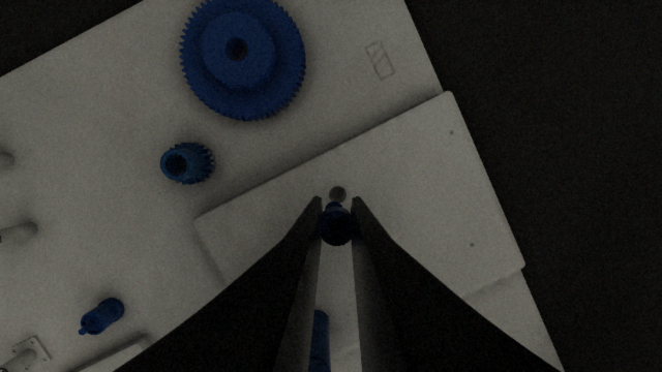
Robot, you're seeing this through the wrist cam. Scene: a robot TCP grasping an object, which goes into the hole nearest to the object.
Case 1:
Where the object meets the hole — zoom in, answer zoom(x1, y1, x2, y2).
zoom(270, 150, 380, 260)
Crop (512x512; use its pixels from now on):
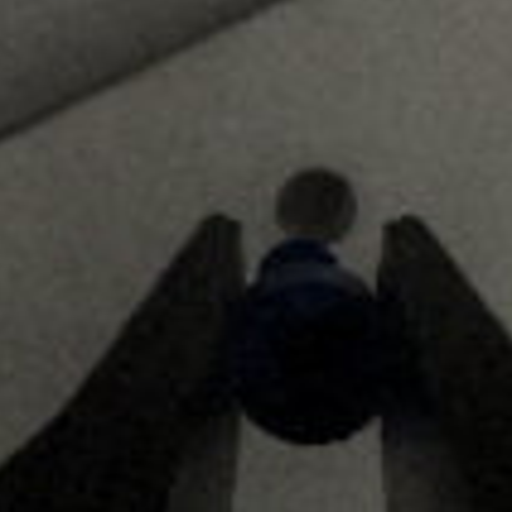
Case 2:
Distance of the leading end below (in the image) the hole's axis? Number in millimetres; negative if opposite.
+3
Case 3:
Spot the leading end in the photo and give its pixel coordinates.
[299, 278]
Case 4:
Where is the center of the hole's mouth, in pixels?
[316, 208]
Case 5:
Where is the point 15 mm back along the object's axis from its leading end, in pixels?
[304, 317]
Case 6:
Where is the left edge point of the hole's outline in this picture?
[275, 208]
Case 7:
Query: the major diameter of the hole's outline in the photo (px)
80
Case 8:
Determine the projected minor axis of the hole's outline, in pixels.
77
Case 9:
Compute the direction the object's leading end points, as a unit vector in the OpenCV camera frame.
[-0.02, -0.13, 0.99]
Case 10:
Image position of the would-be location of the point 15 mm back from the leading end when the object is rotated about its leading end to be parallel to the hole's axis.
[305, 315]
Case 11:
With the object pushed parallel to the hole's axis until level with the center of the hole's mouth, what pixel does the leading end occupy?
[291, 236]
